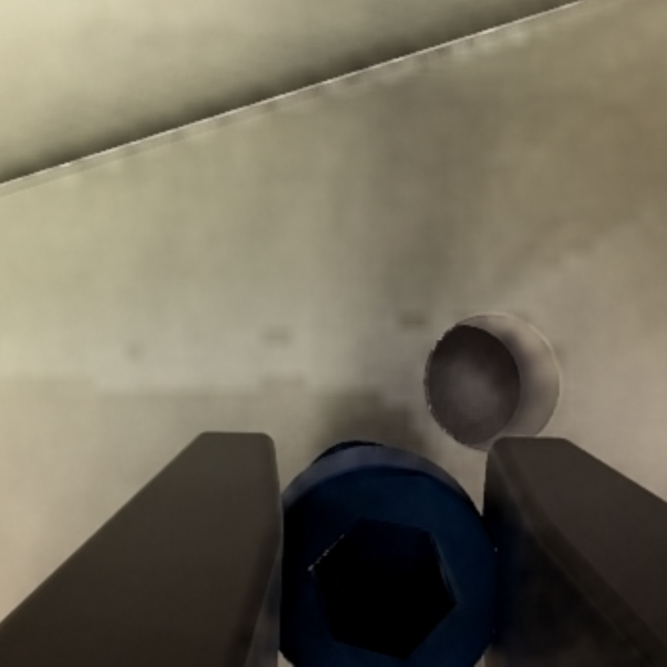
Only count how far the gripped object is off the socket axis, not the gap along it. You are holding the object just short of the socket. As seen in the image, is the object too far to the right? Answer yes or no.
No
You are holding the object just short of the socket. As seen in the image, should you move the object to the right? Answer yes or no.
Yes
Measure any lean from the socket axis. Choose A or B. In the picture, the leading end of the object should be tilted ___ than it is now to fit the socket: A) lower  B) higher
A
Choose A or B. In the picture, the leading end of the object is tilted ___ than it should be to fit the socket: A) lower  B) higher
B
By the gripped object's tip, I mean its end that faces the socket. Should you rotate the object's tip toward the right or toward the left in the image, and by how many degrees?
Toward the left, 3°
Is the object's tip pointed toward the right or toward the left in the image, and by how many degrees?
Toward the right, 3°
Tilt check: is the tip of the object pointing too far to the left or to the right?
right
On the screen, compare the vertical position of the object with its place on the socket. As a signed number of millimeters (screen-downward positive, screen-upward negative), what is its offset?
+8 mm
